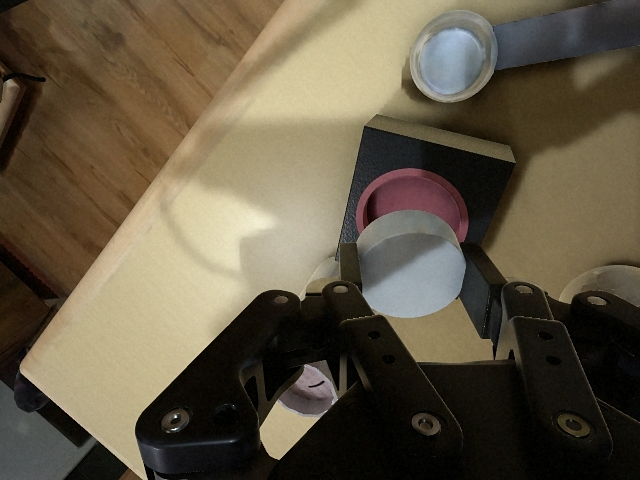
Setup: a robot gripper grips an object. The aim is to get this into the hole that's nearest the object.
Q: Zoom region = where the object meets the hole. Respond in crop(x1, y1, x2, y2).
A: crop(330, 120, 570, 360)
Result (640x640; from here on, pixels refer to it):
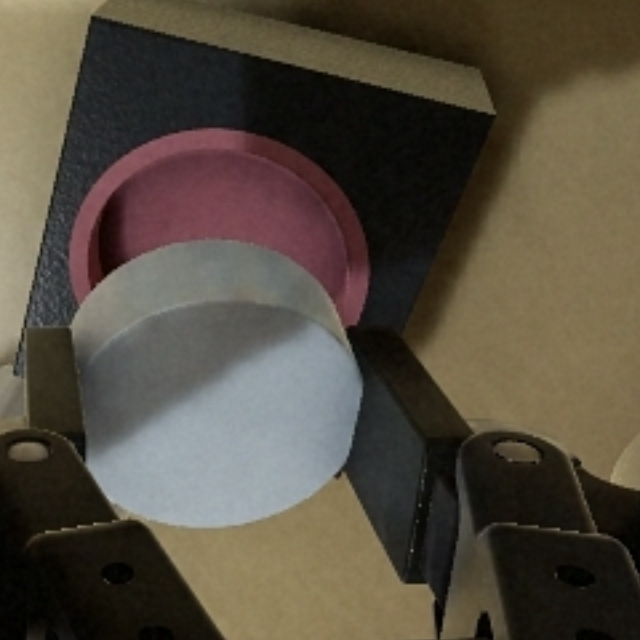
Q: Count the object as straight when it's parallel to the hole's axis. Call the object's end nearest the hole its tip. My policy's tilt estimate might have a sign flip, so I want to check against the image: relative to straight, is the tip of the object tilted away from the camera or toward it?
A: The tip is tilted toward the camera.
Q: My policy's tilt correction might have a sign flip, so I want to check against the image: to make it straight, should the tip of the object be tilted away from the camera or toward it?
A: The tip should be tilted away from the camera.
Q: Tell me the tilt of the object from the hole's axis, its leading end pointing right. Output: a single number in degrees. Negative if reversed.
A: -16
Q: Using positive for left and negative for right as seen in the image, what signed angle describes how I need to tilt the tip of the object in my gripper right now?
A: -16°
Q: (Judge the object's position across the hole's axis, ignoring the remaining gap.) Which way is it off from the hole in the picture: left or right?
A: Right
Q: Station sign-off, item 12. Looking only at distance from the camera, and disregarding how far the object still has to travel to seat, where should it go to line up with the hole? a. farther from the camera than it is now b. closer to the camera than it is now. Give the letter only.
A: a
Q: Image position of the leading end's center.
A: (200, 357)
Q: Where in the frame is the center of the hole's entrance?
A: (212, 271)
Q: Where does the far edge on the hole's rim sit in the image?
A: (182, 377)
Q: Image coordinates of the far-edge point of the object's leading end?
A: (167, 459)
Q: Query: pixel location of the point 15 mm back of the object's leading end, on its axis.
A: (213, 416)
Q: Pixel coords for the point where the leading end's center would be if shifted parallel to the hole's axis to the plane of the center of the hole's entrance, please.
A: (228, 258)
